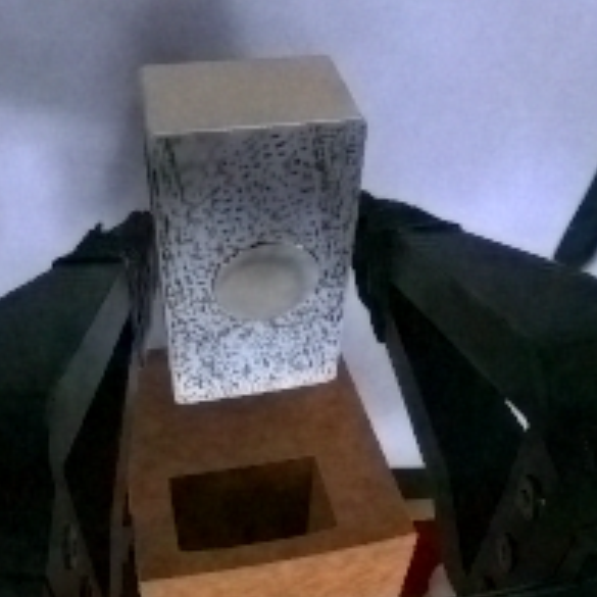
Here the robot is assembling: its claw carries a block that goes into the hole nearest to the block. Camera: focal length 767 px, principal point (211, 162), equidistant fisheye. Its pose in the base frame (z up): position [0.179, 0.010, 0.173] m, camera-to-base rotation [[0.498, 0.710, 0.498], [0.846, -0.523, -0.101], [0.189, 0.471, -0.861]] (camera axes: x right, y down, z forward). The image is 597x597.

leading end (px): (247, 356)
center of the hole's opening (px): (250, 503)
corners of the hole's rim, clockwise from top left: (167, 477), (314, 455), (338, 528), (179, 555)
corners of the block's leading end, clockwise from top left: (164, 331), (312, 310), (335, 381), (175, 405)
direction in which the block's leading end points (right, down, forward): [0.03, 0.79, 0.62]
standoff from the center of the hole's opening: 30.6 mm
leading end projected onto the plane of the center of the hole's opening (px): (248, 441)
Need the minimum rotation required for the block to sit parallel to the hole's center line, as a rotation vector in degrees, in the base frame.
[-4, -8, -2]
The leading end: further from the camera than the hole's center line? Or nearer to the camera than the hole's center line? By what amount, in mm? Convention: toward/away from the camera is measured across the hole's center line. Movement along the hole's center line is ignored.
further, 19.9 mm
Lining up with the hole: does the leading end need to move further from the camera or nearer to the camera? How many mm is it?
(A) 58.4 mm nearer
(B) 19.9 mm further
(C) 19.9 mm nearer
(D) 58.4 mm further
C
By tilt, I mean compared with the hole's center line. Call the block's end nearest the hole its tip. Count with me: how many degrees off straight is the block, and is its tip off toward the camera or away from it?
9 degrees, away from the camera.
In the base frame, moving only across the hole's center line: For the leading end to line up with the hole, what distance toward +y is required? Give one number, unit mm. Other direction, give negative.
-3.4
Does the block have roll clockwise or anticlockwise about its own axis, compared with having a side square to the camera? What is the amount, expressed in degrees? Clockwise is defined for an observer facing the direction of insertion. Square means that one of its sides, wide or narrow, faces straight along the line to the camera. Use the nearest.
anticlockwise, 10°
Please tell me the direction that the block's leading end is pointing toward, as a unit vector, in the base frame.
[0.88, -0.44, -0.15]
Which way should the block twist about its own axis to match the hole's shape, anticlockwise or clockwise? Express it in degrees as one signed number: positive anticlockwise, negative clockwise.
1
